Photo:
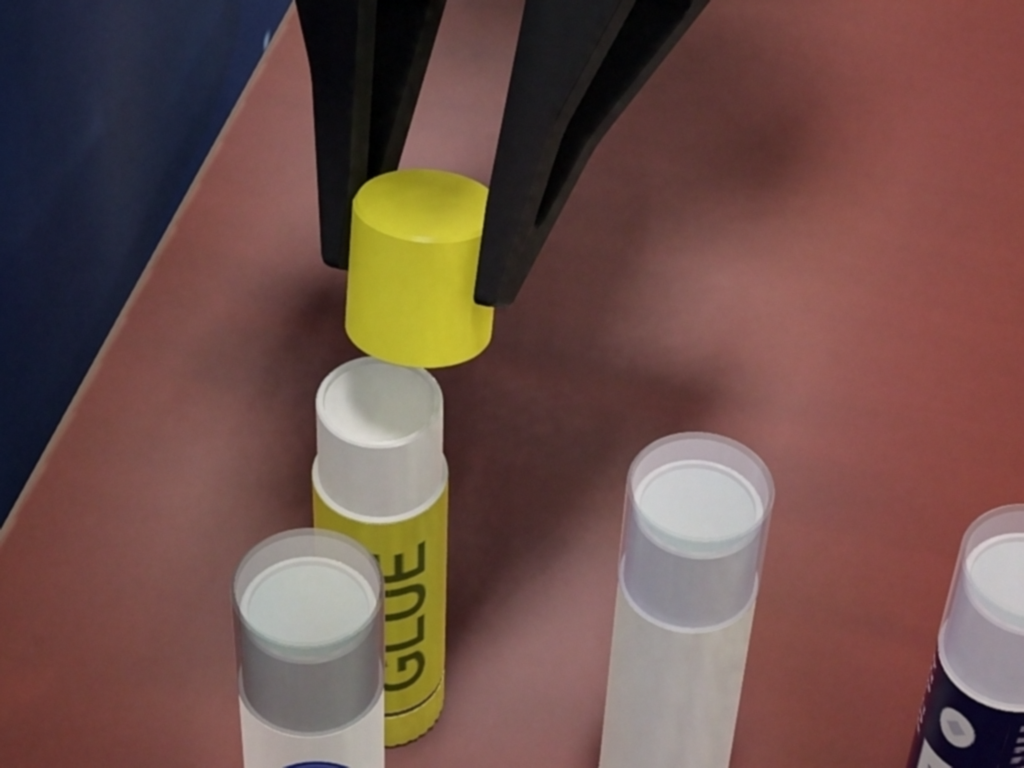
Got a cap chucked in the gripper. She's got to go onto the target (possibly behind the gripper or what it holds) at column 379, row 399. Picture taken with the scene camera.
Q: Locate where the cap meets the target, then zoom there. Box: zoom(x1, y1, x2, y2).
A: zoom(220, 150, 630, 560)
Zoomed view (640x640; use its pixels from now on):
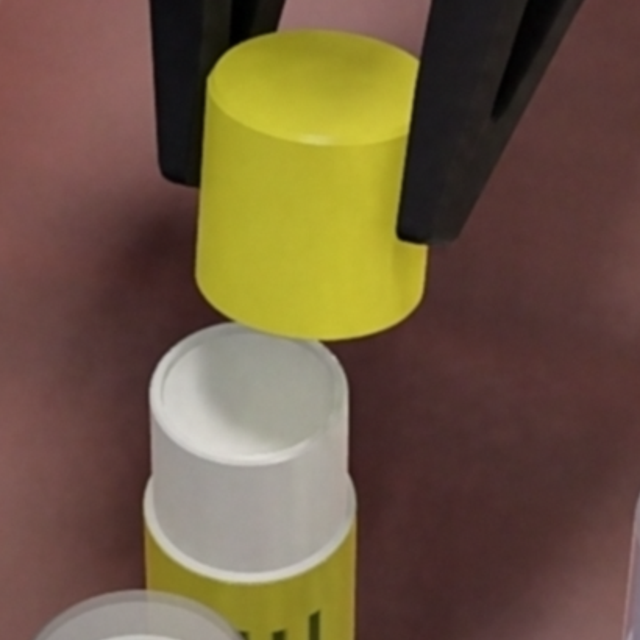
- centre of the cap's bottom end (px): (309, 280)
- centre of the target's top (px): (249, 389)
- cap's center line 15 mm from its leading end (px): (318, 161)
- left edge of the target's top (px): (149, 389)
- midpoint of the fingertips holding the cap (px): (304, 217)
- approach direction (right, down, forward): [-0.03, 0.69, 0.72]
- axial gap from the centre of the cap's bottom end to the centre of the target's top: 0.0175 m
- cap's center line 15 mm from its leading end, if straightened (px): (310, 181)
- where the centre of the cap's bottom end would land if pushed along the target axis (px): (308, 388)

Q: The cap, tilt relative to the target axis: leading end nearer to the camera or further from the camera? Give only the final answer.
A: nearer

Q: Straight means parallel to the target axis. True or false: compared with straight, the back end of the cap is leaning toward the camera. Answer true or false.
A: false
